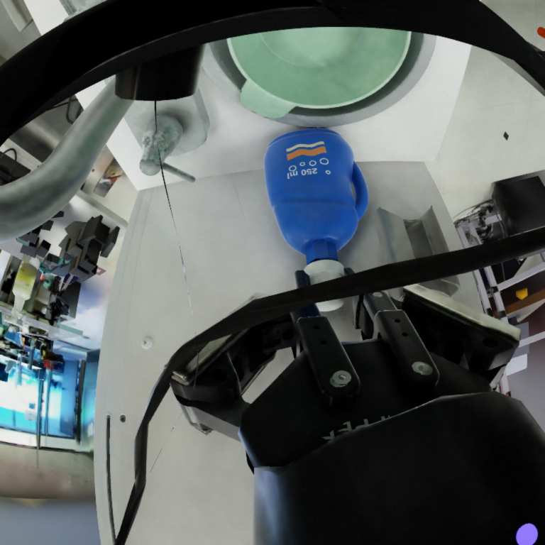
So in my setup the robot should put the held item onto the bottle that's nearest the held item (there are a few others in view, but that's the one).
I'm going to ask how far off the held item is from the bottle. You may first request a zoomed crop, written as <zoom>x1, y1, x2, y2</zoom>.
<zoom>250, 240, 350, 340</zoom>
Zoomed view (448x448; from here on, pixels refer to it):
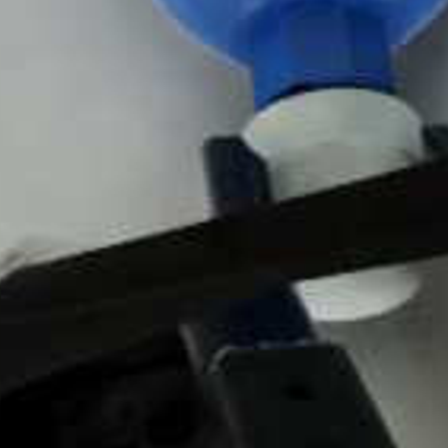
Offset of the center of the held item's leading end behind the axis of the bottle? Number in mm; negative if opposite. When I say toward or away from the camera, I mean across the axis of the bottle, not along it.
4.0
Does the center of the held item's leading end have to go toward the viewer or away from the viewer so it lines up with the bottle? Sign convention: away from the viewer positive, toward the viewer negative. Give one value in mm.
-4.0
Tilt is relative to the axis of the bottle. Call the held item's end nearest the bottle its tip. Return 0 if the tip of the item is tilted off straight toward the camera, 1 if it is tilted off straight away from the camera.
1
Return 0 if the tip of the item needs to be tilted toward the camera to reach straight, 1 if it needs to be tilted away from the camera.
0
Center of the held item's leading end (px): (330, 135)
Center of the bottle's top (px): (326, 113)
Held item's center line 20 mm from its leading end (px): (348, 268)
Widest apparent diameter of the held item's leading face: 182 px
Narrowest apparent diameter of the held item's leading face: 94 px
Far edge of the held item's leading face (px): (336, 179)
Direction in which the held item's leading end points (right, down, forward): [-0.03, -0.86, 0.51]
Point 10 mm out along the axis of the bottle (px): (334, 180)
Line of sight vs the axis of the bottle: 62.3°
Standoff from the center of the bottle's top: 1.5 mm
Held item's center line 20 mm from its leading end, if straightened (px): (347, 272)
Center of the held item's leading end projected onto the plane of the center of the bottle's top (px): (329, 126)
